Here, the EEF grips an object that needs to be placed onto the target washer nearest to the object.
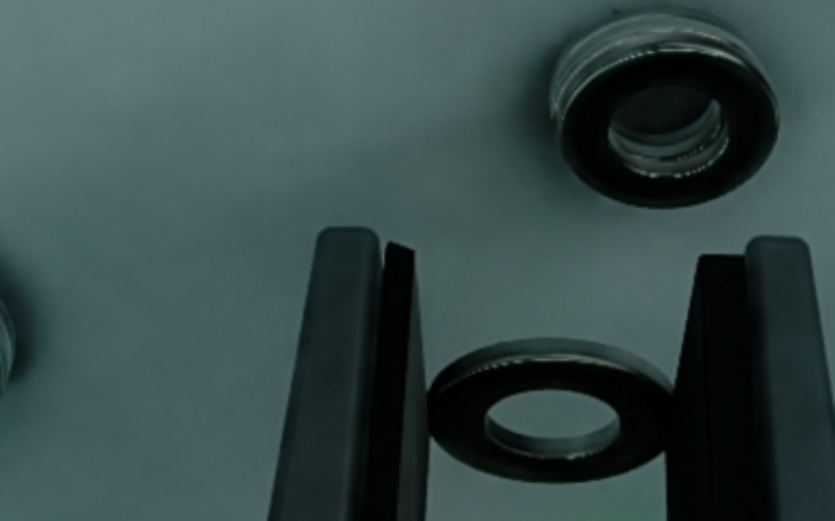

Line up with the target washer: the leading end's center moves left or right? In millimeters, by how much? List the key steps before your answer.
Leading end at (552, 403), target washer at (668, 132)
Gap along the axis ≈ 27.7 mm
Pushed straight on, it lands at (550, 165)
Its miss has a component of 118.6 px left
Scale that way ≈ 11.2 px/mm
Offset = 118.6 / 11.2 = 10.6 mm
Final answer: Right, 10.6 mm

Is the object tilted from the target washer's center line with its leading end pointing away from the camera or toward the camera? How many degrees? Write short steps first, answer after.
If it were straight, the object would be seen about 51° from end-on
It's seen about 60° from end-on
Its back end leans 60 - 51 = 9° away from the camera, so its leading end points toward the camera
Final answer: Toward, 9°

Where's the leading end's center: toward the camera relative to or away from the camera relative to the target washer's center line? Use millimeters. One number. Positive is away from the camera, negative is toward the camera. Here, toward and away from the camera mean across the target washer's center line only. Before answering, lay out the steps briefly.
Leading end at (552, 403), target washer at (668, 132)
Gap along the axis ≈ 27.7 mm
Pushed straight on, it lands at (550, 165)
Its miss has a component of 27.3 px away from the camera
Scale that way ≈ 8.32 px/mm
Offset = 27.3 / 8.32 = 3.3 mm
Final answer: 3.3
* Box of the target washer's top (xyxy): [557, 46, 780, 211]
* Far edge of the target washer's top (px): (668, 212)
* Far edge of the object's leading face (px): (559, 464)
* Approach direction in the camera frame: [0.03, -0.69, 0.73]
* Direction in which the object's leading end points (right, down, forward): [0.04, -0.79, 0.61]
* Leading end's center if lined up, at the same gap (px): (688, 371)
